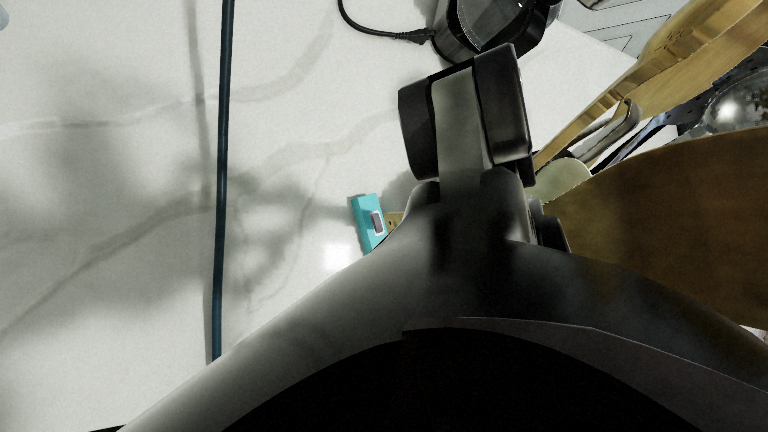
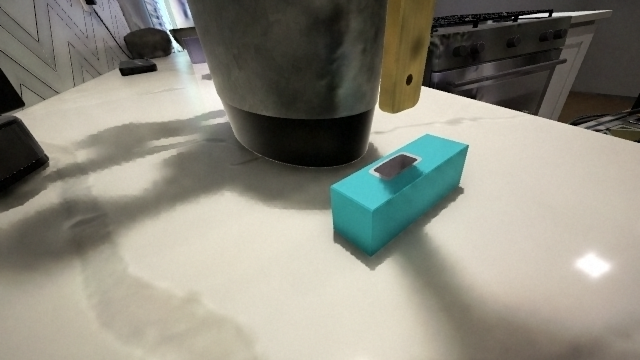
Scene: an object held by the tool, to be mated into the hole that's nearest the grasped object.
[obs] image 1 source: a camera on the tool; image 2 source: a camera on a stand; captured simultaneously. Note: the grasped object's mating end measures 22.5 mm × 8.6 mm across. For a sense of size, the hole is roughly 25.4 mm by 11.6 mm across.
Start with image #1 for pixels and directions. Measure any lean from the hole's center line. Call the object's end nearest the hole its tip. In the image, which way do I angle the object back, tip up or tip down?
Tip down
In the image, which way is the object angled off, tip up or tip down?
Tip up
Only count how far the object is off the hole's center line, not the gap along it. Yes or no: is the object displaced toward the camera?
No
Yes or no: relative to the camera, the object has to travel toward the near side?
Yes
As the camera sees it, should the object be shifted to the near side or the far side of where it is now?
the near side
